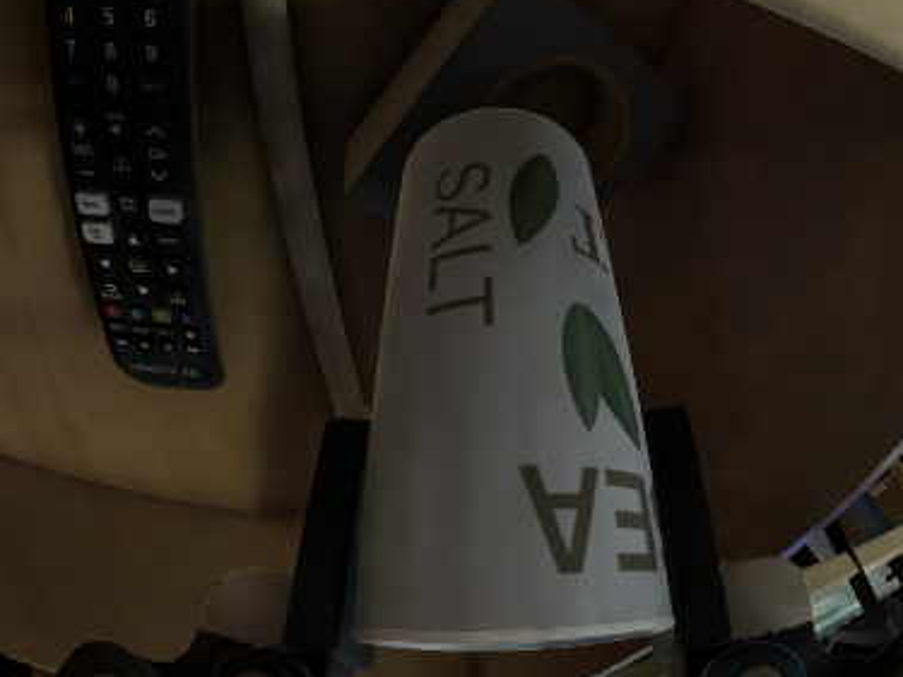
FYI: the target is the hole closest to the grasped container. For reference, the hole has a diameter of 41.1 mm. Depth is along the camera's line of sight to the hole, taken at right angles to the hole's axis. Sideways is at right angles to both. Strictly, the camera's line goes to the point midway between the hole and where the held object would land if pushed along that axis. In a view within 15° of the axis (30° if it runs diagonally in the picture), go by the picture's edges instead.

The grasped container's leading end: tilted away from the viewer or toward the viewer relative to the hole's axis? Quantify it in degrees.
Toward, 4°
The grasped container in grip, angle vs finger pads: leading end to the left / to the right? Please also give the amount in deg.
Left, 1°
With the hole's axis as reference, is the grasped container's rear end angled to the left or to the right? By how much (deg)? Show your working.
Leading end at (496, 180)
50 mm back along its center line: (504, 385)
If it were straight, that would be at (570, 347)
The difference has a component of 80.2 px to the left
At about 6.44 px/mm, that's 80.2 / 6.44 = 12.5 mm
Its rear end leans asin(12.5 / 50) = 14° that way, so its leading end points to the right
Answer: Left, 14°
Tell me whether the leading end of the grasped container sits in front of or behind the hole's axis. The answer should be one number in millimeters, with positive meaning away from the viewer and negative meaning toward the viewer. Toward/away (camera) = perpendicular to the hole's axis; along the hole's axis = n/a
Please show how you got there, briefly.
Leading end at (496, 180), hole at (554, 136)
Gap along the axis ≈ 23.8 mm
Pushed straight in, it lands at (475, 132)
Its miss has a component of 42.2 px toward the viewer
Scale that way ≈ 3.32 px/mm
Offset = 42.2 / 3.32 = 12.7 mm
Answer: -12.7
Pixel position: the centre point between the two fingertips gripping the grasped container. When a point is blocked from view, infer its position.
(510, 441)
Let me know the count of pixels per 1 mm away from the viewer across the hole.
3.2
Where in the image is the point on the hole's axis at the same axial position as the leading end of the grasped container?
(585, 181)
